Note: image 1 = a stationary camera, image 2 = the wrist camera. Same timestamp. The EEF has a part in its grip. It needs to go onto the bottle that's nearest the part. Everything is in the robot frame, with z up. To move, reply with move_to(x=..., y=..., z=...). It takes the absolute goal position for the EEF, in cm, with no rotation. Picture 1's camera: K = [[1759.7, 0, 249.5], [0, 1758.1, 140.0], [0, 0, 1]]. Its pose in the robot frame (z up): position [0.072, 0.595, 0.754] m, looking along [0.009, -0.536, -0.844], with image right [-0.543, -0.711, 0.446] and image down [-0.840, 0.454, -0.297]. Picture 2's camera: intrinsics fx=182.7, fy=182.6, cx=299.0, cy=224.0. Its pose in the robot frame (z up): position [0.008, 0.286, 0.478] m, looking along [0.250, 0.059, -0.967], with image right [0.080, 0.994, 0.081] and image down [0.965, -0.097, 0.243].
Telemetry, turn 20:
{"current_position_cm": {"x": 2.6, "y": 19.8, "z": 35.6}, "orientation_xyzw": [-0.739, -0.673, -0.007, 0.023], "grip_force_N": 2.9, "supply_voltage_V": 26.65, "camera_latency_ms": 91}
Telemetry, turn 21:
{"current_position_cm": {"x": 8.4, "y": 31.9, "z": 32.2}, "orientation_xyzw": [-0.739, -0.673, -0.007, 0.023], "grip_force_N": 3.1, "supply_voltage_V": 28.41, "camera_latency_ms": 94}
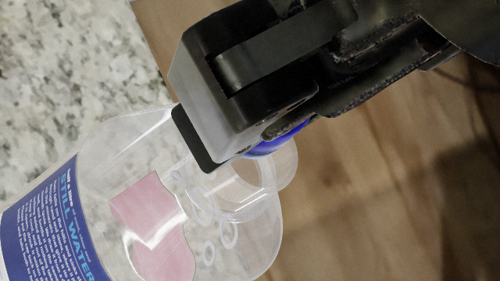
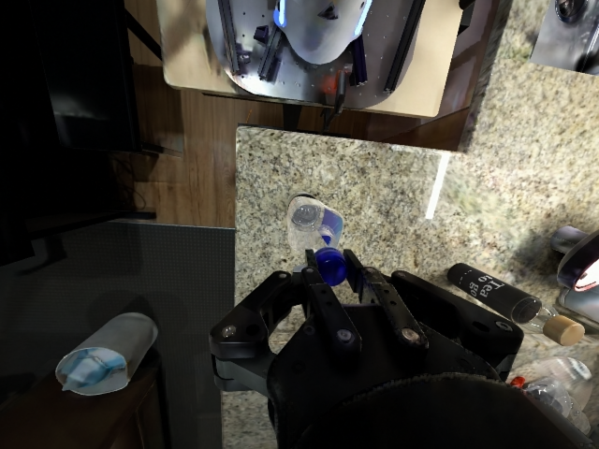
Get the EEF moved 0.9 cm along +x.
move_to(x=9.3, y=31.9, z=32.2)
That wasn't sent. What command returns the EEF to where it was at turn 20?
move_to(x=2.6, y=19.8, z=35.6)
